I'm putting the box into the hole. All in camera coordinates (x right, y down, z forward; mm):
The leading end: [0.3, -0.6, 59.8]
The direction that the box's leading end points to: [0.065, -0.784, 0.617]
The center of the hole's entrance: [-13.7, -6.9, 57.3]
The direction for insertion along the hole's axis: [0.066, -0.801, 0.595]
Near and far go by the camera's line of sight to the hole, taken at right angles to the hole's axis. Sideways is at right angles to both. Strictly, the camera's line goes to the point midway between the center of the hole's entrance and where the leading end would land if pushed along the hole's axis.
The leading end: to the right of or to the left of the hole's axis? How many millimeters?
15.1 mm right
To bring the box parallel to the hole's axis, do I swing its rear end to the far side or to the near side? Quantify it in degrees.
1.6° to the far side
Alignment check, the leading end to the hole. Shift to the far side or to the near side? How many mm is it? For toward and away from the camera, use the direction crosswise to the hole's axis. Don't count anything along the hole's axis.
2.8 mm to the near side
